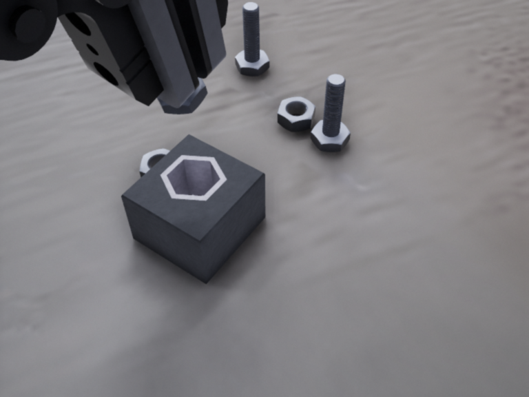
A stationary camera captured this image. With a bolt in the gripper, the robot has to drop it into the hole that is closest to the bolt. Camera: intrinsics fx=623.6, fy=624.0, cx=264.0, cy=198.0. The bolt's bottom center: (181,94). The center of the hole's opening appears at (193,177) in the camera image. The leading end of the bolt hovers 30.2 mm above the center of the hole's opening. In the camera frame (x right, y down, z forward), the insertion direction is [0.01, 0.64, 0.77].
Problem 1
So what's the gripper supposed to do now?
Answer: Tilt the bolt's top 7 degrees right and 13 degrees farther from the camera, pivoting on its bottom. Then slide it straight in.
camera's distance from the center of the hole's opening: 17.8 cm
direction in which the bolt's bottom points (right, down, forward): [0.09, 0.42, 0.90]
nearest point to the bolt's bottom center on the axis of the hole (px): (181,95)
